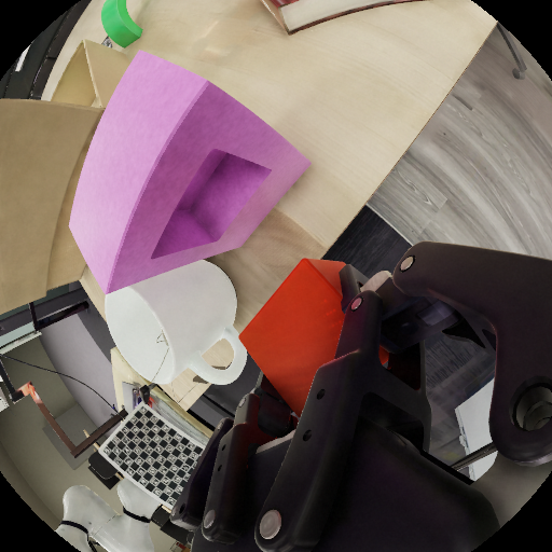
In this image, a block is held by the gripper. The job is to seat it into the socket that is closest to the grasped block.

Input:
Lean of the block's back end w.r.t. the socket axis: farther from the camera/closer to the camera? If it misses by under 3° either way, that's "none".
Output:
closer
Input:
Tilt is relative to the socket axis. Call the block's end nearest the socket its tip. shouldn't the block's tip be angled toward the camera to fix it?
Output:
yes
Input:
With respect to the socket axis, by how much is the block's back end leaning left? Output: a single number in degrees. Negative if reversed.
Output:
3
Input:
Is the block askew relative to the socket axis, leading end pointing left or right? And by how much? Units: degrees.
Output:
right, 3°
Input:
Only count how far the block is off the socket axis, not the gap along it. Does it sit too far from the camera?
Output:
Yes.
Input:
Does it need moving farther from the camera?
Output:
No.
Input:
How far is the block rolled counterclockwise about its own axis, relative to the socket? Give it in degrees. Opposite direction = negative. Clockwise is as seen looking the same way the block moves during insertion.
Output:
-1
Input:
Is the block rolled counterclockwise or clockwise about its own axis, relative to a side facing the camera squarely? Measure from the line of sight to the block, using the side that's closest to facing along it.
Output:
counterclockwise
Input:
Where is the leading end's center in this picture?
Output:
(294, 295)
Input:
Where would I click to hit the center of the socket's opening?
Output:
(215, 208)
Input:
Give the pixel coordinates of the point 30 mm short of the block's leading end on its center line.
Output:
(332, 339)
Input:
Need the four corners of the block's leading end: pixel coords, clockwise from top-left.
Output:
(301, 254), (342, 260), (289, 318), (235, 335)
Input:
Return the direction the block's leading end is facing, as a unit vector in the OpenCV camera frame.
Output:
[-0.60, -0.70, 0.39]
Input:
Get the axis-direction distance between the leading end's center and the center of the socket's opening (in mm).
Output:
55.1 mm
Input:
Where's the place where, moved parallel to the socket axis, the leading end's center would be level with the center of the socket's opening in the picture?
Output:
(223, 222)
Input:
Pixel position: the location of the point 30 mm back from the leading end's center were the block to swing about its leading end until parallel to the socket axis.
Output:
(333, 335)
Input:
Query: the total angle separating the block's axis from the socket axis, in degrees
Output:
20°
